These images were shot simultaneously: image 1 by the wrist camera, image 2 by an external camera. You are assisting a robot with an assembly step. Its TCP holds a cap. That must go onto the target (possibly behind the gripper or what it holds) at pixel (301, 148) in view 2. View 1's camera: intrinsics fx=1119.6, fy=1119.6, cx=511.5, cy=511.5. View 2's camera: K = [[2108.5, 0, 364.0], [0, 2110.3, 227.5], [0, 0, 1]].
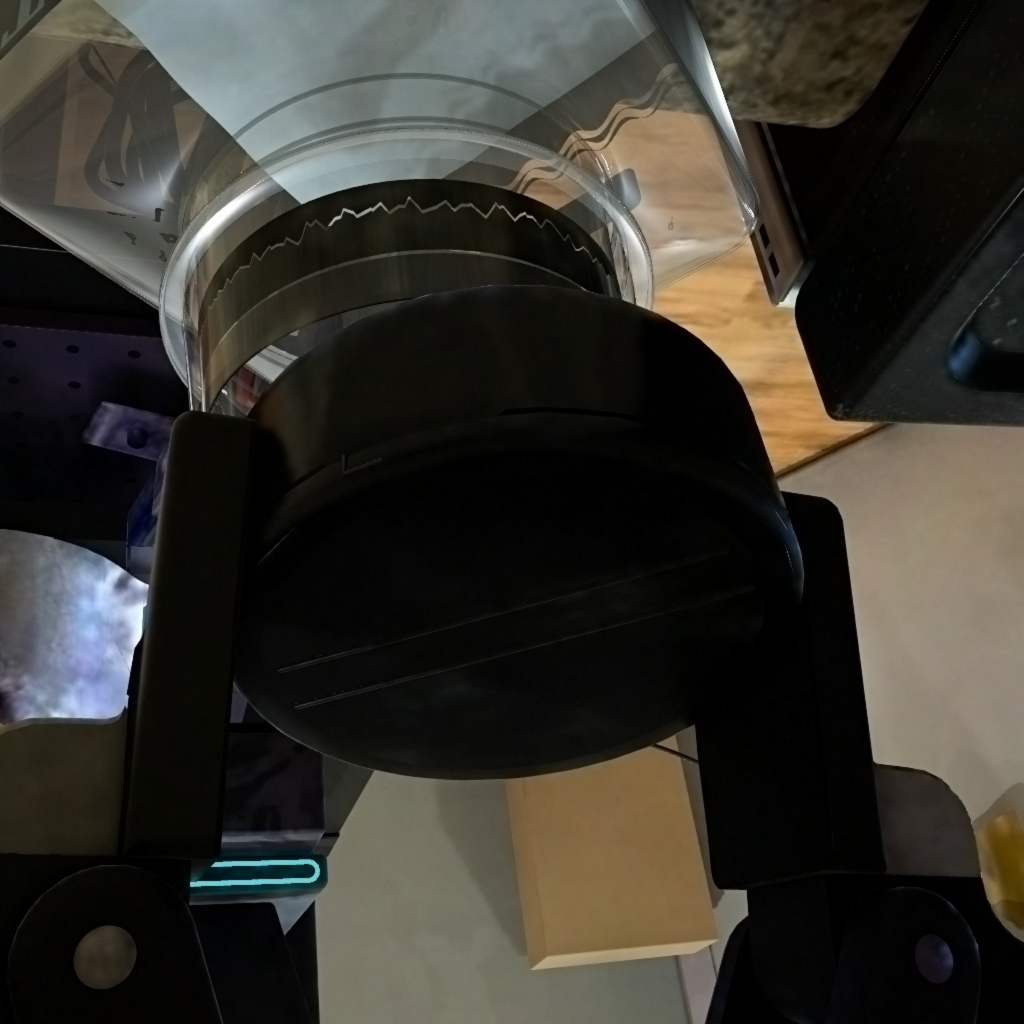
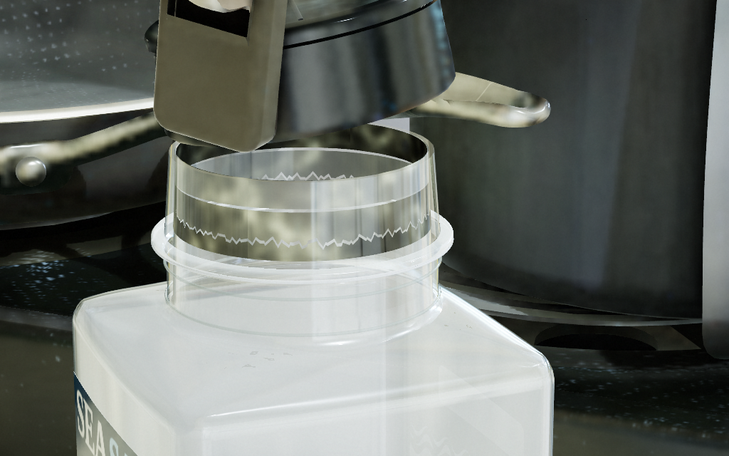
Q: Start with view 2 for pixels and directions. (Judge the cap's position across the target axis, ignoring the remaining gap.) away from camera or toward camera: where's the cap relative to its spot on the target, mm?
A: away from camera, 6.5 mm
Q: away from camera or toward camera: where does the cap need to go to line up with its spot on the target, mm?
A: toward camera, 6.5 mm
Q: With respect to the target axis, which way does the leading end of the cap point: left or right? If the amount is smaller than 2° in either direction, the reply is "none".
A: right
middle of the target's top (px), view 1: [426, 443]
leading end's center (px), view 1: [497, 492]
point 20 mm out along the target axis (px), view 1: [445, 610]
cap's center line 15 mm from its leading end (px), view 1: [511, 607]
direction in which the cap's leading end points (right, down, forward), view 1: [-0.10, -0.75, 0.65]
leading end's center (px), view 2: [310, 103]
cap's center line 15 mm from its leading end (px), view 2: [294, 24]
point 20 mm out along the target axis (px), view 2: [300, 40]
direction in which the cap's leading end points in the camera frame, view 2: [0.18, 0.95, 0.27]
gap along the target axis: 6.9 mm
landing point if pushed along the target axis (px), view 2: [310, 139]
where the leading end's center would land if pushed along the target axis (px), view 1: [489, 438]
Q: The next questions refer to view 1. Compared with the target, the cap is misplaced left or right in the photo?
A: Right
